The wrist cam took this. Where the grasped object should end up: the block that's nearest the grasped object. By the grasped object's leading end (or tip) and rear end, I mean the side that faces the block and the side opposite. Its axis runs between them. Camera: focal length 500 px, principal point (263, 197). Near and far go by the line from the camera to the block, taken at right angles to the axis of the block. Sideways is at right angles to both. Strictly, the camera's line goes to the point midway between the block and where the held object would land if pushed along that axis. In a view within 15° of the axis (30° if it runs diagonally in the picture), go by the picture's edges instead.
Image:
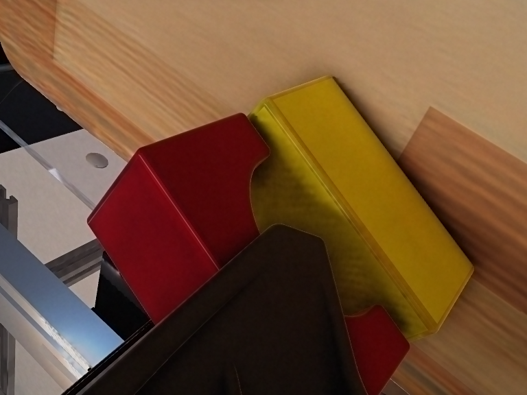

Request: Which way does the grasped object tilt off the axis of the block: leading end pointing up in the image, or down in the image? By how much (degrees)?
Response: Down, 1°

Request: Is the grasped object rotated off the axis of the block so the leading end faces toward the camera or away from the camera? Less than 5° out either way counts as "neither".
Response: neither

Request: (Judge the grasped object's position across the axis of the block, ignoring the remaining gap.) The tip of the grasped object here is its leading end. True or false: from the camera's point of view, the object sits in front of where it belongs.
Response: False

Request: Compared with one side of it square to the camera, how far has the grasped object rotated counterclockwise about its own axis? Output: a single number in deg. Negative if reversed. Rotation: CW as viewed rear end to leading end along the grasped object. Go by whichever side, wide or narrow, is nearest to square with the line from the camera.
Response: -3

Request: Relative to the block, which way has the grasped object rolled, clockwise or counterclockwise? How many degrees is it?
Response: 0°

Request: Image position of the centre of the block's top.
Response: (306, 240)

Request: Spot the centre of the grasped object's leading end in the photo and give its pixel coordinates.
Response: (286, 251)

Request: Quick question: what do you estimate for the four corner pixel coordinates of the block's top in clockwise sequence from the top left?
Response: (263, 94), (440, 335), (344, 368), (198, 164)

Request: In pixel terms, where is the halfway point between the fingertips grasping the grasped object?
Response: (249, 264)

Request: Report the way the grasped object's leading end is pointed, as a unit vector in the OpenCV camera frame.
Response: [0.60, -0.35, 0.73]

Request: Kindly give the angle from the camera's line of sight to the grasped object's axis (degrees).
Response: 45°

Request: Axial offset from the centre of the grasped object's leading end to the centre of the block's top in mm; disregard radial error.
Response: 1.6 mm

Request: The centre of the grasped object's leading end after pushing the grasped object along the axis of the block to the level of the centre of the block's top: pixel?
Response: (290, 248)
